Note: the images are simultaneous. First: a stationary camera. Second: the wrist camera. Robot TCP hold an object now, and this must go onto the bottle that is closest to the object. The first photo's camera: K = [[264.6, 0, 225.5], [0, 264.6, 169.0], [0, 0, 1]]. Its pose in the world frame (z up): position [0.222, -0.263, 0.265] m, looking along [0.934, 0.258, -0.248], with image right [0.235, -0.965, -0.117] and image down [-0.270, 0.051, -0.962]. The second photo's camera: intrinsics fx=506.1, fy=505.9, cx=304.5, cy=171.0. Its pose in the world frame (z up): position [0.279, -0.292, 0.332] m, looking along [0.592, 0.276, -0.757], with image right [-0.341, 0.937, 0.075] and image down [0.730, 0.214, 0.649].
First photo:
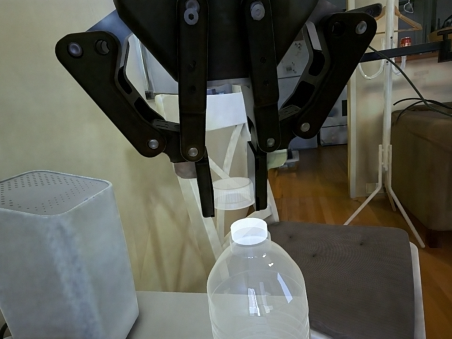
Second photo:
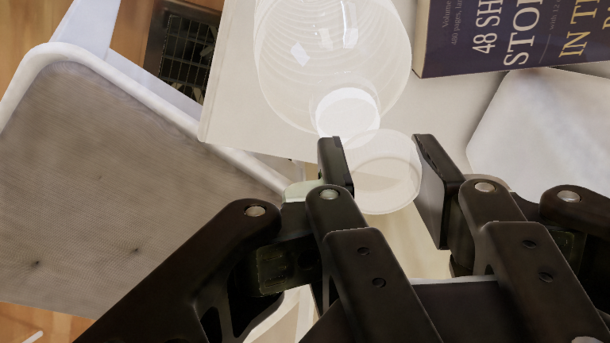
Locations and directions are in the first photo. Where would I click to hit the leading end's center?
[233, 200]
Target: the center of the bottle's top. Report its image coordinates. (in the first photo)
[248, 225]
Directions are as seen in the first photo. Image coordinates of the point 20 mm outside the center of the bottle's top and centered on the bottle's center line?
[245, 194]
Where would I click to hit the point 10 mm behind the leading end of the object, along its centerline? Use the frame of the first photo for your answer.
[231, 185]
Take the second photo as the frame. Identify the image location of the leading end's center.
[375, 162]
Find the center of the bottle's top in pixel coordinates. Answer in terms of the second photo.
[348, 124]
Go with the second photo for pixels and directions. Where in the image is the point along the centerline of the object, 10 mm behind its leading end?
[381, 183]
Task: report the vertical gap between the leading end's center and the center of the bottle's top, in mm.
15 mm
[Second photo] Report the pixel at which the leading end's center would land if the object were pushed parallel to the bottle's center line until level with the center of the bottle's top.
[368, 135]
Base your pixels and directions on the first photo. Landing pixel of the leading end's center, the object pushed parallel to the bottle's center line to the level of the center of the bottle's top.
[235, 224]
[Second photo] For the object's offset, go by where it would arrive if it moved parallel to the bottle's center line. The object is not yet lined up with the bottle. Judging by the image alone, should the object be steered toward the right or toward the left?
Toward the left
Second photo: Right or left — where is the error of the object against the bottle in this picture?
Right
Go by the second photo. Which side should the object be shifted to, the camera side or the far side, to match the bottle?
The camera side, 6 mm.
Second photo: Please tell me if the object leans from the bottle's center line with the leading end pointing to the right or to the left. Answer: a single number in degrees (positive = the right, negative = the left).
1
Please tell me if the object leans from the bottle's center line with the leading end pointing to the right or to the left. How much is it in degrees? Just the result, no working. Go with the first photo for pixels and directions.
Left, 1 degree
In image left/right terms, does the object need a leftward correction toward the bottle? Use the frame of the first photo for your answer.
No
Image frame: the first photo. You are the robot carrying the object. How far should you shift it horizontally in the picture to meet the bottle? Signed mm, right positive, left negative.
+8 mm
